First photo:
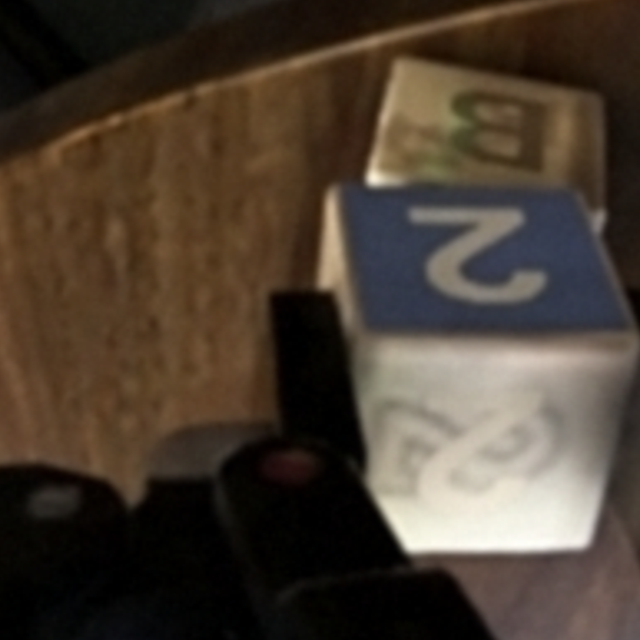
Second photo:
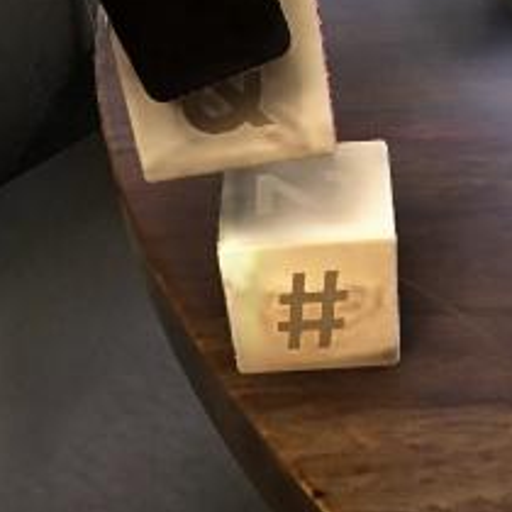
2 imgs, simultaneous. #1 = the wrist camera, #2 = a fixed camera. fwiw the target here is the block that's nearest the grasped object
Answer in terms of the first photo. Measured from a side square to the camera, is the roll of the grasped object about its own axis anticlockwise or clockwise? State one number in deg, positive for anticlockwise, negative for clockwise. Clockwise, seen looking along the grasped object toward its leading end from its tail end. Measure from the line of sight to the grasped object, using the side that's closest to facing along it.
-19
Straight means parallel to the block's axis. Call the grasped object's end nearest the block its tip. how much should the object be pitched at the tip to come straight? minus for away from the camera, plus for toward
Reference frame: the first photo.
+3°
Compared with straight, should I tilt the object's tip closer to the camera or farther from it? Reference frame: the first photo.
Closer to the camera.
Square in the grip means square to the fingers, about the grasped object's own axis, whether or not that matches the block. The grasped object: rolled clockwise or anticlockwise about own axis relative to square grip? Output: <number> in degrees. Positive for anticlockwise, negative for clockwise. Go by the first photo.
-1
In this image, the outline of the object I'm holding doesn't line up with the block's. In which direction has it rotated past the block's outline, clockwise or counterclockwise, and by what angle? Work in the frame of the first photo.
Counterclockwise, 3°.
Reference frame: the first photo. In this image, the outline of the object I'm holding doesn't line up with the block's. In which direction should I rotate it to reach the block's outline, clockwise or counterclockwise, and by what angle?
Clockwise, 3°.
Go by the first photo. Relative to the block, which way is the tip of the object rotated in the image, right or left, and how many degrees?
Left, 13 degrees
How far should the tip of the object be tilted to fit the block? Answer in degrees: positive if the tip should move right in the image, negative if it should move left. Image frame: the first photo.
+13°
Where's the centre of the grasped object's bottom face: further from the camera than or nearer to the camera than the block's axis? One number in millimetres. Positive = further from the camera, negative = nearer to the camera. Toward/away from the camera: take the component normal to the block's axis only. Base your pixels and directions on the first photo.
-9.2
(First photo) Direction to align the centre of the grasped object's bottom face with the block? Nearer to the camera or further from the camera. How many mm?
9.2 mm further
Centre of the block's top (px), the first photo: x=466, y=285
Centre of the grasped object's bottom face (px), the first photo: x=440, y=288
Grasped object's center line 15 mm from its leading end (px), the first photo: x=460, y=367
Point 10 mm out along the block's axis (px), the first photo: x=459, y=334
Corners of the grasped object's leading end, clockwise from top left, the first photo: x=327, y=178, x=582, y=183, x=541, y=386, x=305, y=385
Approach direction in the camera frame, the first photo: [0.23, -0.50, 0.84]
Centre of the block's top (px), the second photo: x=305, y=189
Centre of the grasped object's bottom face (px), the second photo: x=243, y=138
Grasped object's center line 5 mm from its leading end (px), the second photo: x=237, y=108
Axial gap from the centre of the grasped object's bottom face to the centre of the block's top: 13.1 mm
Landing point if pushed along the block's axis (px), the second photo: x=253, y=205
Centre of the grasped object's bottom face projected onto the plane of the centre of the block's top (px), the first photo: x=450, y=224
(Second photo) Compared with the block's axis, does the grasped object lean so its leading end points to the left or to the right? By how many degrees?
3° right
